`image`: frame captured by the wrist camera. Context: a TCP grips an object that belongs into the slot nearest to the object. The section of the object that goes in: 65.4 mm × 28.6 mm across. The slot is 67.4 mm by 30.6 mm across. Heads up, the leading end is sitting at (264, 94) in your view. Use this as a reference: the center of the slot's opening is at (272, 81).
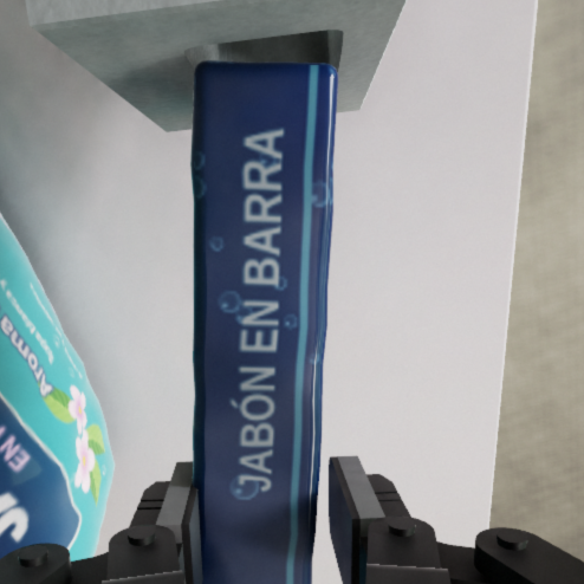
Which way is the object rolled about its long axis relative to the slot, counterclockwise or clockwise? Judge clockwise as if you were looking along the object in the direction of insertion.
Clockwise

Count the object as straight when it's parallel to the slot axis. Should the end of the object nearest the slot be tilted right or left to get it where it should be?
left

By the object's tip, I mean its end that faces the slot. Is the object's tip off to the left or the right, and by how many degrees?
The right, 7.0°

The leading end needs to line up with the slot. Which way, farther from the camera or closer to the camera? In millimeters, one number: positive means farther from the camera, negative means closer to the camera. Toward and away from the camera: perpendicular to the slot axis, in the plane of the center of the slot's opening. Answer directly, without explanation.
0.9
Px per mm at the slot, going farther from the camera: 1.0
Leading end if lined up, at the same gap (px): (273, 94)
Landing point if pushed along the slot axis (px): (263, 81)
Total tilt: 7.0 deg
